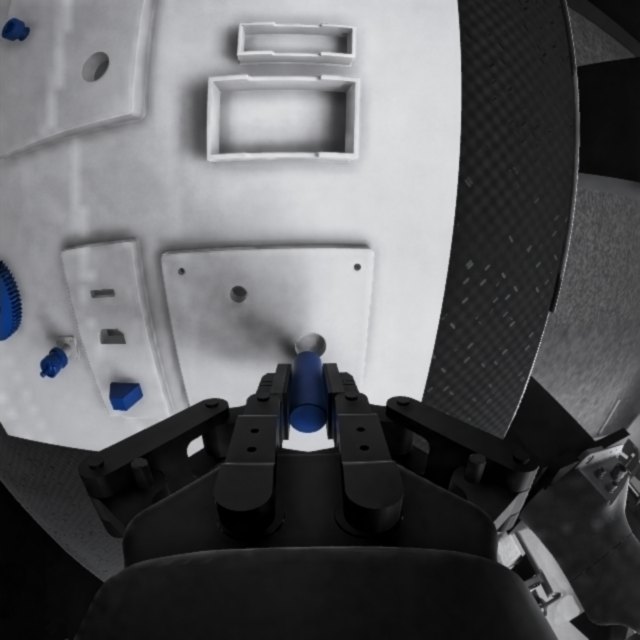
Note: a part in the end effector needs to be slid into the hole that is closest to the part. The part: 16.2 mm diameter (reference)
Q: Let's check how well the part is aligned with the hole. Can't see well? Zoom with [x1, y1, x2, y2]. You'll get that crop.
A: [220, 310, 360, 450]
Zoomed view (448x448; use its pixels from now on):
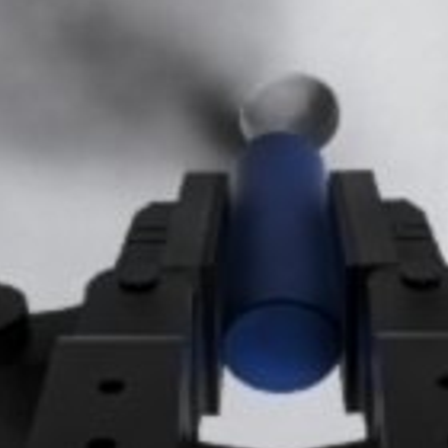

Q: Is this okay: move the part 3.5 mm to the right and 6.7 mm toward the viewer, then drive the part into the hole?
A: No. Tilt the part's back end 4° to the right and 5° away from the viewer, pivoting on its leading end. Then make that move, and slide it straight in.

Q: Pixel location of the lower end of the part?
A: (279, 172)

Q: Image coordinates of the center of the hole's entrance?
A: (290, 117)

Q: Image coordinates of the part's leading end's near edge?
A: (272, 130)

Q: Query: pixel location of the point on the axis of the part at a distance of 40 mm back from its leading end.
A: (280, 309)

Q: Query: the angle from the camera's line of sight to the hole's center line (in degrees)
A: 30°

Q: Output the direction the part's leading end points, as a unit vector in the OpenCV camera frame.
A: [-0.04, -0.35, 0.93]

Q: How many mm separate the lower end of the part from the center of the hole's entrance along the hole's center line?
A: 6.3 mm

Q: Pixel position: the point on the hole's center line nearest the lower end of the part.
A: (293, 136)

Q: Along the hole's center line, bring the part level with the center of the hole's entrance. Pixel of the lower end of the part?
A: (276, 153)
